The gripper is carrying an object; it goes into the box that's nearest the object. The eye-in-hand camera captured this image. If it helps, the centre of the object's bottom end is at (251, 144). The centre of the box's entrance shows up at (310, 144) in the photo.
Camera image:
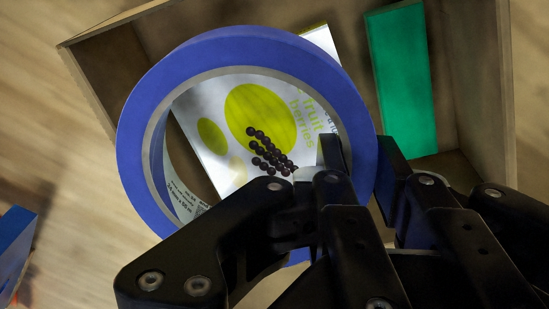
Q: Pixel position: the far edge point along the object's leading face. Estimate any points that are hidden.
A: (251, 238)

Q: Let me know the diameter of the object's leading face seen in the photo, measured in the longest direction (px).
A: 233

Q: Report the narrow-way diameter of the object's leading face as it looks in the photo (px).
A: 211

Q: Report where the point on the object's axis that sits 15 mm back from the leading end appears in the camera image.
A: (248, 159)

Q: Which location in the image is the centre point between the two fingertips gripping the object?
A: (352, 155)

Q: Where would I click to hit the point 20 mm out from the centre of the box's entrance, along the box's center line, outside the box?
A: (313, 167)

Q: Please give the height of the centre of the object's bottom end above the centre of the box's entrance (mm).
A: 4

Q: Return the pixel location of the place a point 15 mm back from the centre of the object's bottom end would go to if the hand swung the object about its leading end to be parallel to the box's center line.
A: (248, 161)

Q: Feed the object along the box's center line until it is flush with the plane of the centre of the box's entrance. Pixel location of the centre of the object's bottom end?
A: (252, 140)

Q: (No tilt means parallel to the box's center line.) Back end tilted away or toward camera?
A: toward

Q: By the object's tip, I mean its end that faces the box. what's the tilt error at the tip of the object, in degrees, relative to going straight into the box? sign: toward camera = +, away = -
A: -4°

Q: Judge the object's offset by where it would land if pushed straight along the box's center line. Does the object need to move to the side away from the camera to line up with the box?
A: Yes

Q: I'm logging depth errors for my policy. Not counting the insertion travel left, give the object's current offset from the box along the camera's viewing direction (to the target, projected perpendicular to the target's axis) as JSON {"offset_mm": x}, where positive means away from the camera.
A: {"offset_mm": -1}
